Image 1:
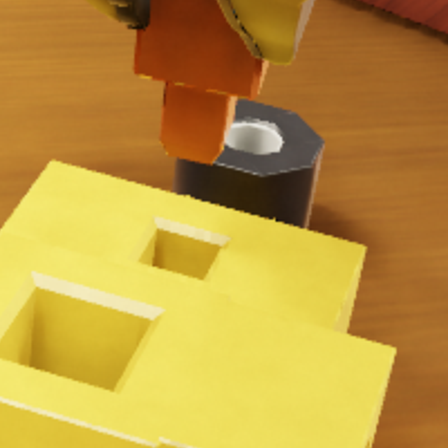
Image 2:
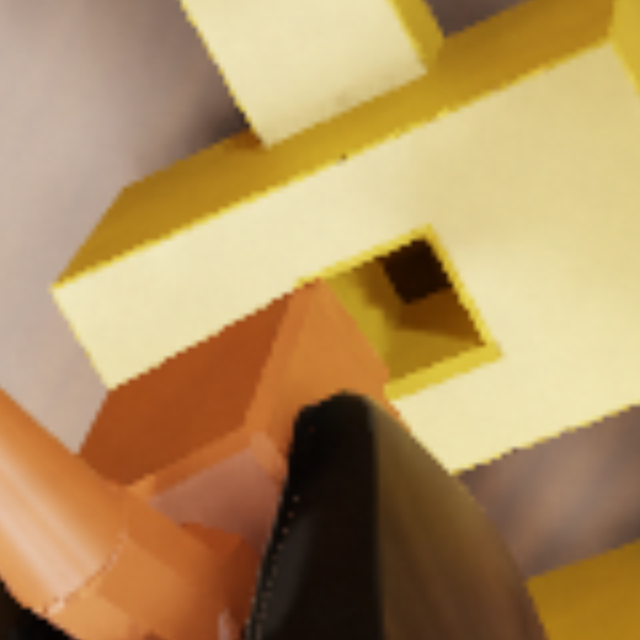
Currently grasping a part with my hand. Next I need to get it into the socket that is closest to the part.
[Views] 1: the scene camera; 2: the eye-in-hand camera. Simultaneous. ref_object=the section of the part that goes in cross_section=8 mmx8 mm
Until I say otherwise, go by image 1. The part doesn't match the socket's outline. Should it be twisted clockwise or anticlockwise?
clockwise

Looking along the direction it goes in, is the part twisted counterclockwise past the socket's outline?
Yes.

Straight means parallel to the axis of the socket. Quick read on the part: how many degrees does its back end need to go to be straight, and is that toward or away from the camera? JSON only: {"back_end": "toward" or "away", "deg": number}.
{"back_end": "away", "deg": 3}

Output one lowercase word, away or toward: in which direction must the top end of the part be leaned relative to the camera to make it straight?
away

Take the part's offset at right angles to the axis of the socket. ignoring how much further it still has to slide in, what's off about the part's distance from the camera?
it's too far

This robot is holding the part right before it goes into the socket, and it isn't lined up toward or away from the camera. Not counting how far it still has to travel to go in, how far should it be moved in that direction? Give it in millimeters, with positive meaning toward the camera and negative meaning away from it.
+5.6 mm

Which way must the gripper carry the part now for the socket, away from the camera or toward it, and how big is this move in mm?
Toward the camera, 5.6 mm.
